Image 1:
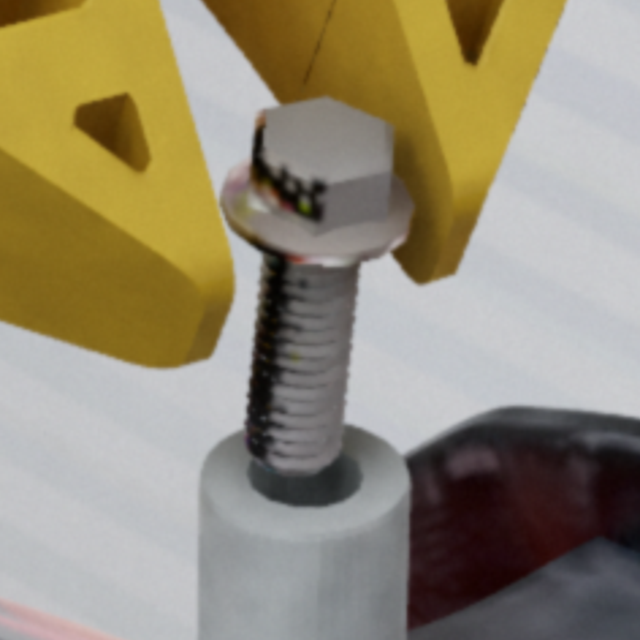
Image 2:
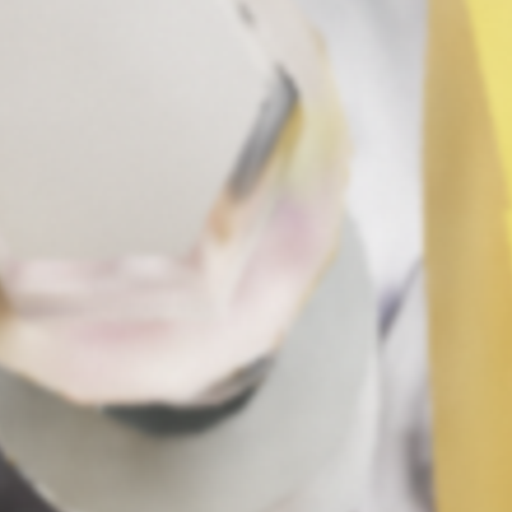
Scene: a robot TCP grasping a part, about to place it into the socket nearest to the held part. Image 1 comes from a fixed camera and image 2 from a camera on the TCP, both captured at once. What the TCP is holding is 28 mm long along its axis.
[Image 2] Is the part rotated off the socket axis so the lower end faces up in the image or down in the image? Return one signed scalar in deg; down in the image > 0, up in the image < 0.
3.0

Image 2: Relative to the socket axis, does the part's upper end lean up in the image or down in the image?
Up

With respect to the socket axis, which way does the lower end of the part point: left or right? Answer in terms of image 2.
Right

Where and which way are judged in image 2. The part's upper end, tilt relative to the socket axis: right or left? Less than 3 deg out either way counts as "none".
none

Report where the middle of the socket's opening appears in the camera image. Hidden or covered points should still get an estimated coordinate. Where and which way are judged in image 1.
[305, 475]

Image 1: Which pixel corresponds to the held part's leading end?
[291, 454]

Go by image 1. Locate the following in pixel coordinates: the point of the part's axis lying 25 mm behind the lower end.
[317, 163]

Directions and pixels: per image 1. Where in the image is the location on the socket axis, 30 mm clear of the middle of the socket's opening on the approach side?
[313, 117]

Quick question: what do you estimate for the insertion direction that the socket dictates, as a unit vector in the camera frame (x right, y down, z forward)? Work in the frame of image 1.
[-0.03, 0.86, 0.52]

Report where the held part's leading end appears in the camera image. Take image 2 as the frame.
[195, 304]

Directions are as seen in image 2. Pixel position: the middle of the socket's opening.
[168, 309]

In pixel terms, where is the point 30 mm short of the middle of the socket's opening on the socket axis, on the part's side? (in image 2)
[103, 152]

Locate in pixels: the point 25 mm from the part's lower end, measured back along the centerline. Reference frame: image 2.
[118, 130]

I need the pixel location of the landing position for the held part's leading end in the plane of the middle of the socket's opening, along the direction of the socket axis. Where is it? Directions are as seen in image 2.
[197, 312]

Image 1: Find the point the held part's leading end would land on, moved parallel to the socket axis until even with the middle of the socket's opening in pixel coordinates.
[290, 477]

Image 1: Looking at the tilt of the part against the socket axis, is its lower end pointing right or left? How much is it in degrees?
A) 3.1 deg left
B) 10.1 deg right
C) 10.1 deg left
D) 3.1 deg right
A
